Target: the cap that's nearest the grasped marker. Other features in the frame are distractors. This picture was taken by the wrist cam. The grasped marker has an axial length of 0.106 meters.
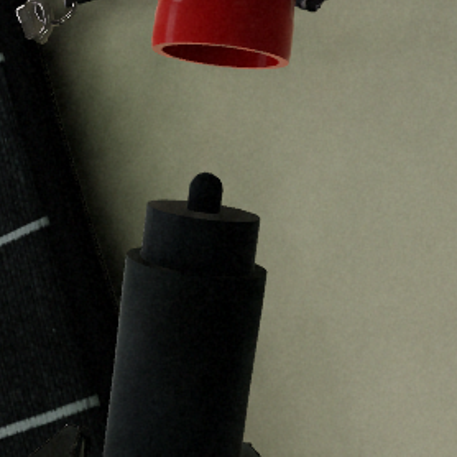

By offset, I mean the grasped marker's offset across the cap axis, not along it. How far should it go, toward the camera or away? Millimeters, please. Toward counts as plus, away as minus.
-7.2 mm
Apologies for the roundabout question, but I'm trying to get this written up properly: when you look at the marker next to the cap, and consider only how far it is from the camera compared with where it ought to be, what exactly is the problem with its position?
It's too close to the camera
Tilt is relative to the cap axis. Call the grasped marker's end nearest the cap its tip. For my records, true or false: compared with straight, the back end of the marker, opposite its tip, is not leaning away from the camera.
False
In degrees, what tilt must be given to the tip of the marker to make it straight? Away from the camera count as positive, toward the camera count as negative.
+10.0°
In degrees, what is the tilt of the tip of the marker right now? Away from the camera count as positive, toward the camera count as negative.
-10.0°
